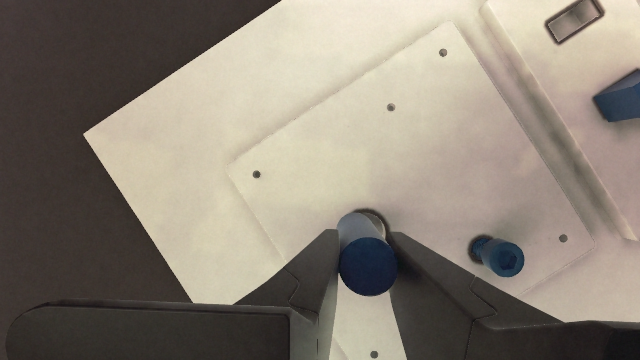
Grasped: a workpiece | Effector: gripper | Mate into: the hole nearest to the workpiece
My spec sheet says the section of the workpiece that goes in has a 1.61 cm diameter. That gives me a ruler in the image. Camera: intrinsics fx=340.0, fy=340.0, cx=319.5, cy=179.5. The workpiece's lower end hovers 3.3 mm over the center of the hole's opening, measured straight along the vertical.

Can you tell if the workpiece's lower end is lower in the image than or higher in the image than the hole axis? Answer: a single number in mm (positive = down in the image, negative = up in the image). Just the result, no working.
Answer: -1.6
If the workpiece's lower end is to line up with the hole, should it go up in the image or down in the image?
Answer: Down
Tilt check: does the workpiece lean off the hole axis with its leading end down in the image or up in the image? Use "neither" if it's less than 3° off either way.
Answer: neither
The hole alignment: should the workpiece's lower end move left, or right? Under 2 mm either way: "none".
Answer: Right
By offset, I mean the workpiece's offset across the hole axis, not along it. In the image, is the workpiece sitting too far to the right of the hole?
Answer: No
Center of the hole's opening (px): [364, 234]
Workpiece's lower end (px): [355, 231]
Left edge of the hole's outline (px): [342, 234]
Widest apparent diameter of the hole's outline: 44 px
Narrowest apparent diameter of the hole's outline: 43 px
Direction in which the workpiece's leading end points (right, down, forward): [0.03, -0.04, 1.00]
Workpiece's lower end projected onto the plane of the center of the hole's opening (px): [354, 230]
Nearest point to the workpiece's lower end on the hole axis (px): [365, 236]
